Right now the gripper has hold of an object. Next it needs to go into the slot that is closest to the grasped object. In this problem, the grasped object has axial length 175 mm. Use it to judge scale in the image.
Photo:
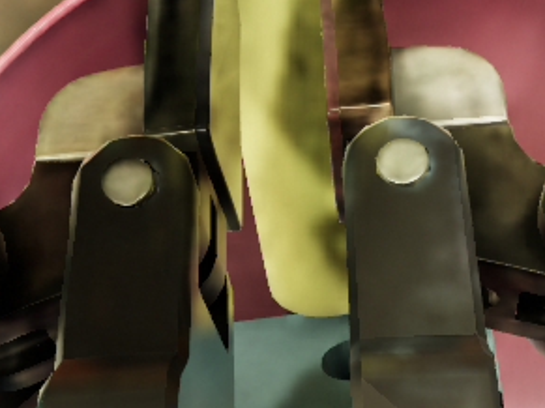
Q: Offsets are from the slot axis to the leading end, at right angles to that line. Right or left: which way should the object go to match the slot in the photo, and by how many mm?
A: Right, 6.3 mm
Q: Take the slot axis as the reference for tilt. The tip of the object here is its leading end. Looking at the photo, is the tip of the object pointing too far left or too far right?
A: It's pointing too far left.
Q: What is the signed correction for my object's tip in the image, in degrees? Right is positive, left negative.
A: 4°
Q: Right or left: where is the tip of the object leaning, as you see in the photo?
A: left
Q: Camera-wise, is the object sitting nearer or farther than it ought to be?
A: farther
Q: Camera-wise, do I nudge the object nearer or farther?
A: nearer
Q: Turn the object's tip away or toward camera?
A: away
